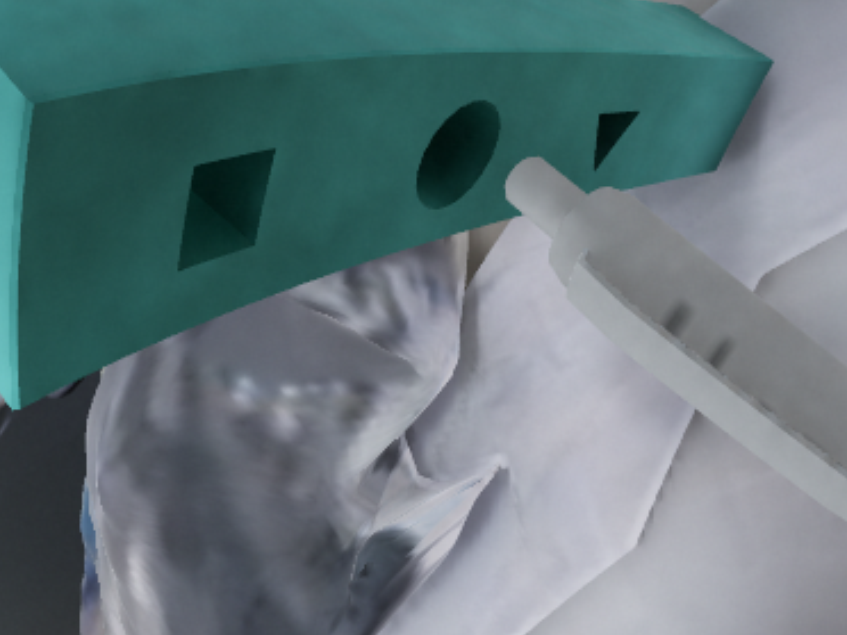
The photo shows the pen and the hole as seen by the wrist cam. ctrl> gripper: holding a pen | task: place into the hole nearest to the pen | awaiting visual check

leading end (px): (520, 175)

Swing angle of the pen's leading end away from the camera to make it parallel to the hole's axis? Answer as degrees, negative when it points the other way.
1.3

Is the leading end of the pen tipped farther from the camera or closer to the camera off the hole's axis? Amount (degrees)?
closer, 1.3°

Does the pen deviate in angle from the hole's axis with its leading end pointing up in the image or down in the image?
up

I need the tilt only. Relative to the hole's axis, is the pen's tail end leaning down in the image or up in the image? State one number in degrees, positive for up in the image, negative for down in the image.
-5.3
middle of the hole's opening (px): (459, 155)
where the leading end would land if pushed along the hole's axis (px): (465, 139)
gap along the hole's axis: 8 mm
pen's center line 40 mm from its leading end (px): (833, 427)
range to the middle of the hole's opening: 10.0 cm
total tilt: 5.4°
